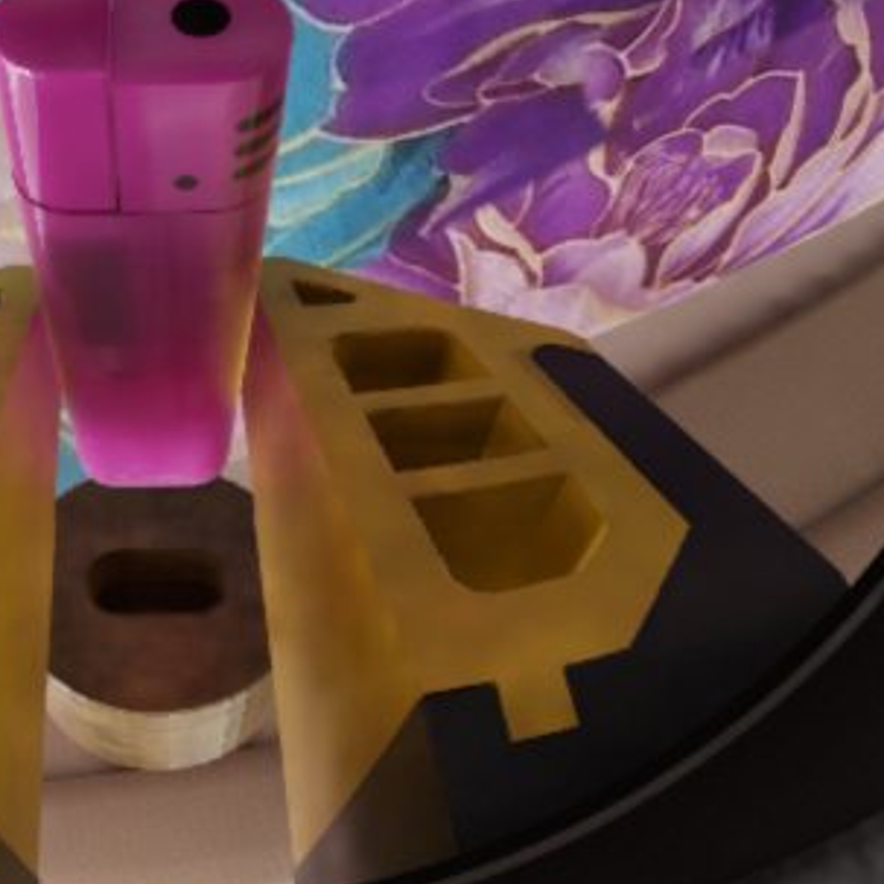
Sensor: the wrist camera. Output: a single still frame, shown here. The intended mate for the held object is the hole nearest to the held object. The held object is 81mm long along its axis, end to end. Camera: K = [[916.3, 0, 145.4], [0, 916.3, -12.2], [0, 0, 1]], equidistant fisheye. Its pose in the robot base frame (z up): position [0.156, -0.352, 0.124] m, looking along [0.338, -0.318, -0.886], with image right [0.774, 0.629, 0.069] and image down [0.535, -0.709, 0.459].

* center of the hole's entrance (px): (156, 580)
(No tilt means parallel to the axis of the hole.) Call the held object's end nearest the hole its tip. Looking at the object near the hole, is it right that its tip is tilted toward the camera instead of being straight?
No
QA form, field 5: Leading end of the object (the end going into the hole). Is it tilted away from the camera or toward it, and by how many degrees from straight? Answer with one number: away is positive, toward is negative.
14°
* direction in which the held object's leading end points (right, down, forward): [0.02, 0.75, 0.66]
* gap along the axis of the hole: 20.7 mm
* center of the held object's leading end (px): (154, 452)
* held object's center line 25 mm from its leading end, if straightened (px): (149, 335)
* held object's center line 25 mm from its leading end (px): (151, 379)
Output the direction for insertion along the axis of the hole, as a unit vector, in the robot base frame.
[0.65, -0.76, 0.00]
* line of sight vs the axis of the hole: 25°
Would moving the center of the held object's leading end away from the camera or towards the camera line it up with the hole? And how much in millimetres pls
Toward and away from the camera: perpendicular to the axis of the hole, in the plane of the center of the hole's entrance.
9.8 mm towards
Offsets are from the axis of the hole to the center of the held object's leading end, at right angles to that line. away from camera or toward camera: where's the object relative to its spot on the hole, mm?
away from camera, 9.8 mm
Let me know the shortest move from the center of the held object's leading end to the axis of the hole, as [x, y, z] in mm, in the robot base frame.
[-0.6, -0.5, 9.8]
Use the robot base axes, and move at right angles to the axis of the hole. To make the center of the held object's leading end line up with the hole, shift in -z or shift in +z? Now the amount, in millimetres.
9.8 mm +z
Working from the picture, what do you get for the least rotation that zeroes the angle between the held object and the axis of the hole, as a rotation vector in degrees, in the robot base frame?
[-11, -9, -1]
